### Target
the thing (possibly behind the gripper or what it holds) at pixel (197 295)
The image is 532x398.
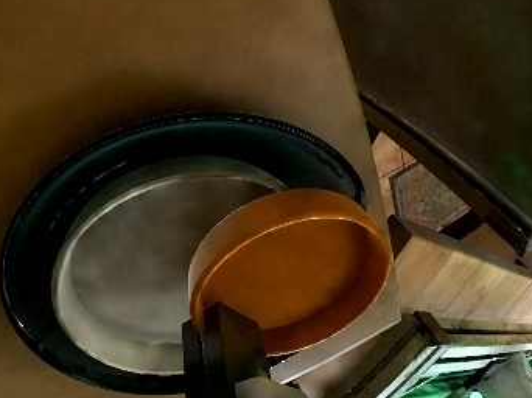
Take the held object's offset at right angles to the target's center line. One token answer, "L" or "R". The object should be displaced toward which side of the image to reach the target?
L
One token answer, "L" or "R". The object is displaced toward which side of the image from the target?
R
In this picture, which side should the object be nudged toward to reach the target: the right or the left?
It should be nudged toward the left.
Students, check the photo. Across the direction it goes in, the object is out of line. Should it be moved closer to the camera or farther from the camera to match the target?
Farther
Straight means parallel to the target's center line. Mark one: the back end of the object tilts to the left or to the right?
left
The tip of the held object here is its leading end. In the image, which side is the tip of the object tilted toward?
Right
